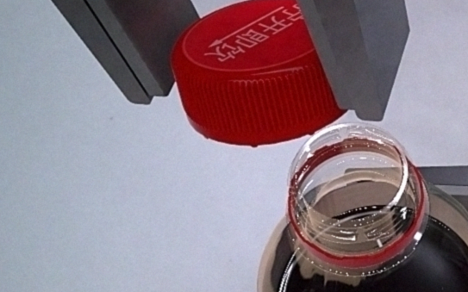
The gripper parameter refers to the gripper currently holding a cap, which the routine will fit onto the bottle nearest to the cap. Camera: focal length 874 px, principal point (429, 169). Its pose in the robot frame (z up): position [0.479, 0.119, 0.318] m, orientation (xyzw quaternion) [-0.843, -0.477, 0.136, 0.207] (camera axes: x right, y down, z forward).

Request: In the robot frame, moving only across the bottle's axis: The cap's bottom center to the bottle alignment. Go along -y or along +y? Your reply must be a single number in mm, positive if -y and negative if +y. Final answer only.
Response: -9.8
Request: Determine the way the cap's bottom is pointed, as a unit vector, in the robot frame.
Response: [0.39, -0.15, -0.91]
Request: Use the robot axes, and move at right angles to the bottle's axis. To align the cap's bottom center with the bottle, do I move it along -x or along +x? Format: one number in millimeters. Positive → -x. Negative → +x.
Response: -0.4
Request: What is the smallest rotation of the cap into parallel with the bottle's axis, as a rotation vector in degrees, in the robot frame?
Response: [9, 23, 0]
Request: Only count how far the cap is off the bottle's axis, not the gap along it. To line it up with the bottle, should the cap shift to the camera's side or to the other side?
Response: the other side
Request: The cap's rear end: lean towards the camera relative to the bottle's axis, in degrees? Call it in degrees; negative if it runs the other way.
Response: -24
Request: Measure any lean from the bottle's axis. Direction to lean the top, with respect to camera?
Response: Toward the camera.
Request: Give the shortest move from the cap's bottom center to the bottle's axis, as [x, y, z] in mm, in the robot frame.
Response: [0.4, 9.8, 0.0]
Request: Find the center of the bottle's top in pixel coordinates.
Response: (349, 172)
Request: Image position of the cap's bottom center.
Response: (275, 97)
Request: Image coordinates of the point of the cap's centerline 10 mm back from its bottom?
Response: (262, 45)
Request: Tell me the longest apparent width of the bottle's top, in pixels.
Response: 121
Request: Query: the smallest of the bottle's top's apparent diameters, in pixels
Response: 104
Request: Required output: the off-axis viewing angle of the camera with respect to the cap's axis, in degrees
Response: 60
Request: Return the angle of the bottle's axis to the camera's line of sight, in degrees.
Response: 29
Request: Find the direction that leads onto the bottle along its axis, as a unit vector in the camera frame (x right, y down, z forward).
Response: [0.03, 0.48, 0.88]
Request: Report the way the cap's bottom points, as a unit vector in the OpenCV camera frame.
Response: [0.09, 0.80, 0.60]
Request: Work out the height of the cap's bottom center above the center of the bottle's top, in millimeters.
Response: 35.5
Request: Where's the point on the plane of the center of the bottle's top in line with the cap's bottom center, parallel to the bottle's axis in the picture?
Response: (307, 192)
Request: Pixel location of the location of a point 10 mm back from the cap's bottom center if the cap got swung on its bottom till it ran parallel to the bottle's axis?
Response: (263, 62)
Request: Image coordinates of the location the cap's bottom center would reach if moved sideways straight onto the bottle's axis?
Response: (326, 74)
